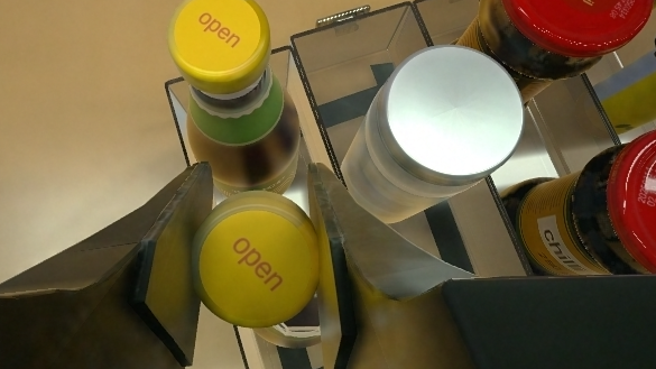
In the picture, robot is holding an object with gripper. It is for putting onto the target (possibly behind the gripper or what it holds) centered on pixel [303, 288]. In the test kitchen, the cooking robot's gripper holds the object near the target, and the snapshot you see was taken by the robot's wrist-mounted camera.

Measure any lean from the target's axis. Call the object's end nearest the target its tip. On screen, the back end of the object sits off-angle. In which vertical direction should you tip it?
Up
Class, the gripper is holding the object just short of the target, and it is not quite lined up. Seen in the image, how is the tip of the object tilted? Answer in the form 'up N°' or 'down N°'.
up 18°
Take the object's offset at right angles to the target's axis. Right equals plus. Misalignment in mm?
-12.5 mm
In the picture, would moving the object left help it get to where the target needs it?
No
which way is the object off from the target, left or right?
left
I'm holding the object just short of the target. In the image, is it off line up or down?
up
